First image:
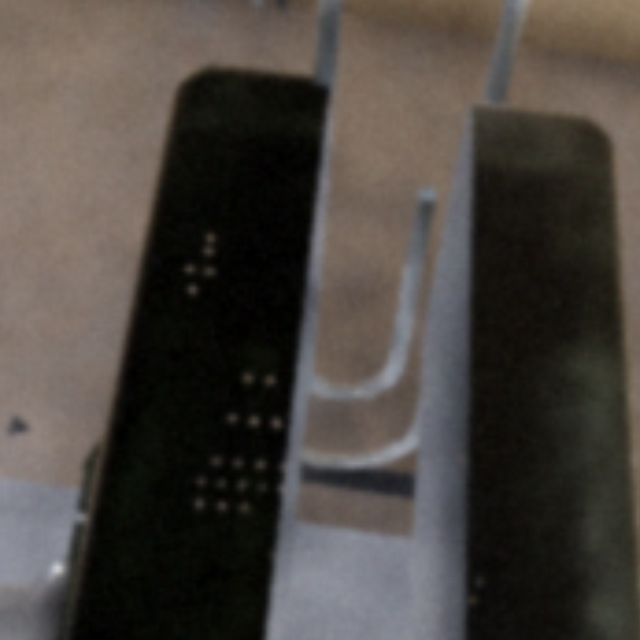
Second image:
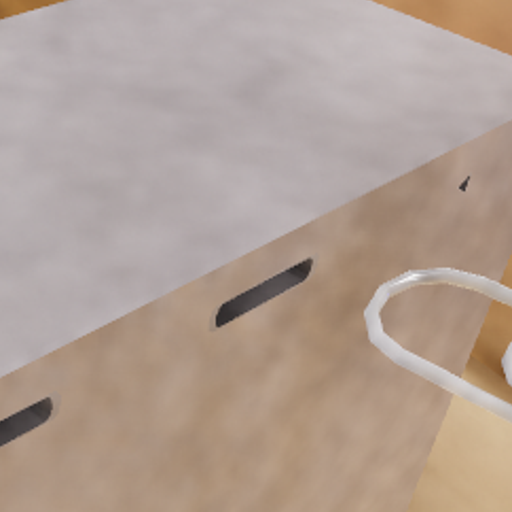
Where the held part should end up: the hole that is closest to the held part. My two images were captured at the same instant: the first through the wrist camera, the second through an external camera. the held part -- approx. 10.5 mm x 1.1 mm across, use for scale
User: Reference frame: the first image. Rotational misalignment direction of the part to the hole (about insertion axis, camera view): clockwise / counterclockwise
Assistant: counterclockwise
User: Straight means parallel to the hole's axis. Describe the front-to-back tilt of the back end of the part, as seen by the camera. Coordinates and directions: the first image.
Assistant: Leaning toward the camera
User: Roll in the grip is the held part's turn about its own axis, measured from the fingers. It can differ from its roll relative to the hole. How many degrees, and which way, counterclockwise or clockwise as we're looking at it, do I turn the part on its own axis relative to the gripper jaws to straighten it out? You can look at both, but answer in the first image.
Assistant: 8 degrees clockwise
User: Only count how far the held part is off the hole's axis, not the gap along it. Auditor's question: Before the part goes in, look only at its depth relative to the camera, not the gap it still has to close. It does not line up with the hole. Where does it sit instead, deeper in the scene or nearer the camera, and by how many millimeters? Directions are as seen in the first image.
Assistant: Nearer the camera, 3.6 mm
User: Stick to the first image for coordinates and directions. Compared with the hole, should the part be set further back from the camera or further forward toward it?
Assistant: Further back
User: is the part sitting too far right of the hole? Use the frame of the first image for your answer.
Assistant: no
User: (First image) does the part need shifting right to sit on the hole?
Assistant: yes
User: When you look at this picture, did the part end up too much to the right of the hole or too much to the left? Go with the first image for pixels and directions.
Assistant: left
